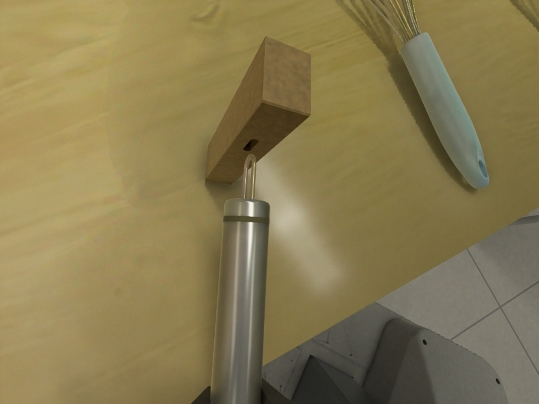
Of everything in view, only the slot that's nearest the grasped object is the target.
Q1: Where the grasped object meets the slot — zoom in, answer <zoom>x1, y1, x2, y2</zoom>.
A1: <zoom>200, 130, 320, 250</zoom>
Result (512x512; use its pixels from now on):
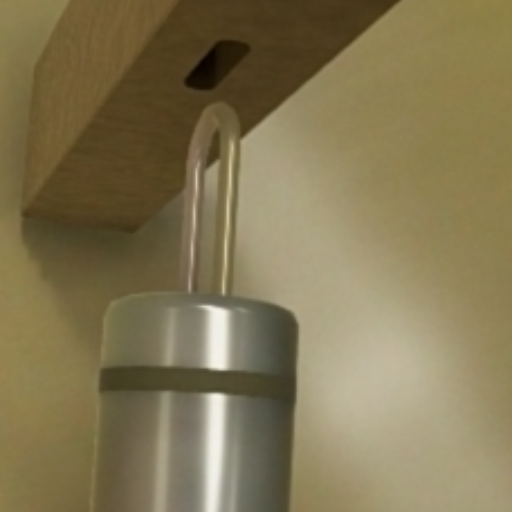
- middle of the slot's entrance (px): (215, 66)
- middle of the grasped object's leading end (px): (215, 104)
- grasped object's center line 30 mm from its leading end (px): (197, 400)
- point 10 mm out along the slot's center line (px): (210, 155)
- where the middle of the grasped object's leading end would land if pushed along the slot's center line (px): (218, 48)
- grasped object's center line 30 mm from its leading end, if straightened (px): (199, 398)
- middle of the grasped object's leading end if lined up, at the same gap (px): (212, 120)
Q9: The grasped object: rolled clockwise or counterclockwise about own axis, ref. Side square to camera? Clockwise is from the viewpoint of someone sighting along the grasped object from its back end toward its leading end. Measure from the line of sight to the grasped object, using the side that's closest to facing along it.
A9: clockwise
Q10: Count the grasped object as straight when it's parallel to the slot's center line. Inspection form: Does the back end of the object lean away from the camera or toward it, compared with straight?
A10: The back end leans 5° away from the camera.
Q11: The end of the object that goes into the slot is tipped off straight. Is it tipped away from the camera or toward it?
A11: toward
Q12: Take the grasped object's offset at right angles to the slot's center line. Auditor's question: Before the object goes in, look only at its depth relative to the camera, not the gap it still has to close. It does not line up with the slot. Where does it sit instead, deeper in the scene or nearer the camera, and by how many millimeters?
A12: Nearer the camera, 4.4 mm
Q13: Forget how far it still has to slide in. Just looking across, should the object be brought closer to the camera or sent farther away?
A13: farther away
